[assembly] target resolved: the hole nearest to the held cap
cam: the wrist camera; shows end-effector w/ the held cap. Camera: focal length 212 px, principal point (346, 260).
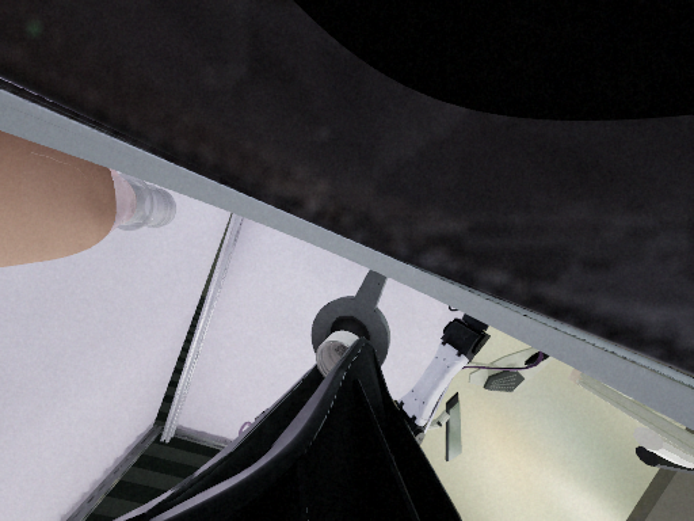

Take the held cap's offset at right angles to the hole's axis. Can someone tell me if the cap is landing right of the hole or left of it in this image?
It's landing right of it.
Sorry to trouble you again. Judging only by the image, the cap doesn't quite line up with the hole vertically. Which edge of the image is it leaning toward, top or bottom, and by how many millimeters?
Bottom, 4.6 mm
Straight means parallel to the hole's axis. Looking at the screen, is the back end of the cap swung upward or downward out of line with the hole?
downward
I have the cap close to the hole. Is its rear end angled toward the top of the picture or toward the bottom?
Bottom
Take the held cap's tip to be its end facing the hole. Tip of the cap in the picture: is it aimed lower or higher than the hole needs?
higher
